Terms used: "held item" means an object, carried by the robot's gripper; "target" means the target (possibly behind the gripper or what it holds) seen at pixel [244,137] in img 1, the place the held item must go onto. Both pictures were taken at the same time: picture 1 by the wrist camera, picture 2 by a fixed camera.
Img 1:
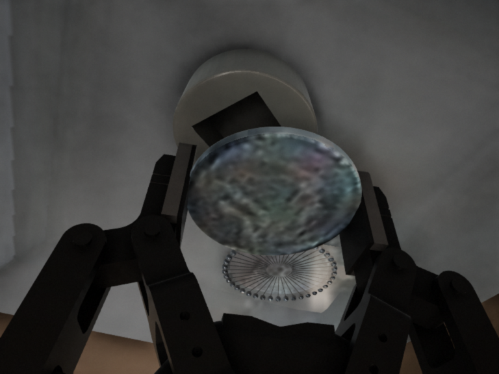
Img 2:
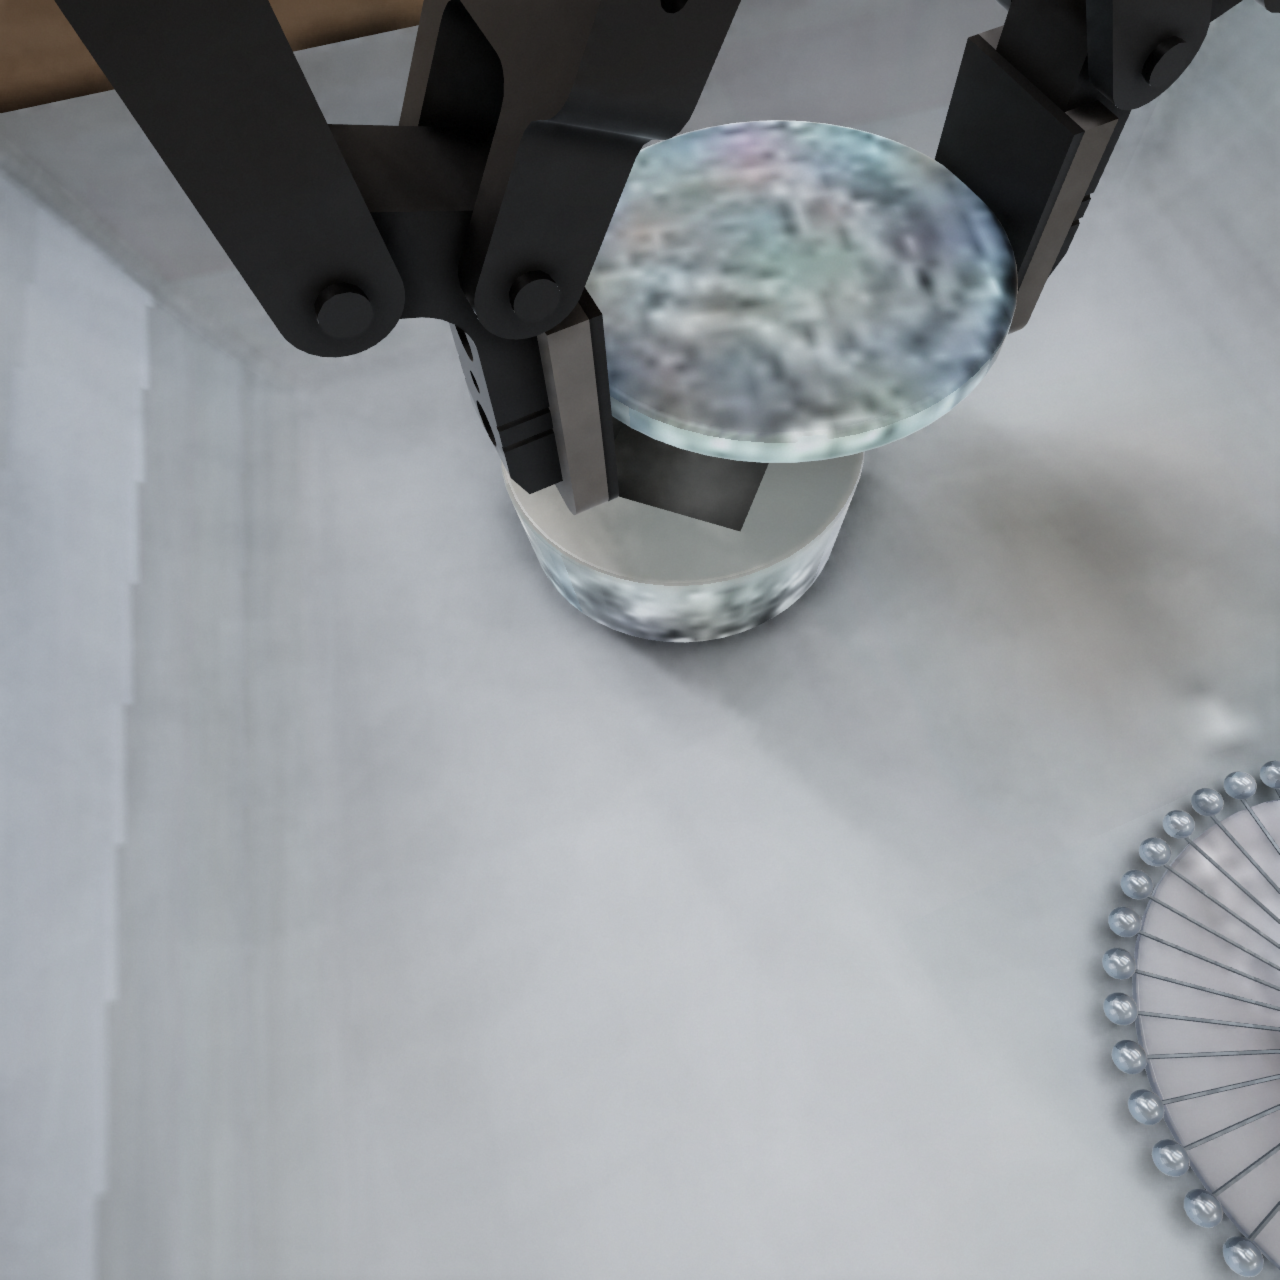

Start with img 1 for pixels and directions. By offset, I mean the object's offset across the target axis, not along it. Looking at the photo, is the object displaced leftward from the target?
No
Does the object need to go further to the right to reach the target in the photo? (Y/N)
N
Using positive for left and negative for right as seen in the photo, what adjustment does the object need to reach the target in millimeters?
+11.8 mm
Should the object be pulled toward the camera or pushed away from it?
pulled
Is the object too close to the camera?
No.
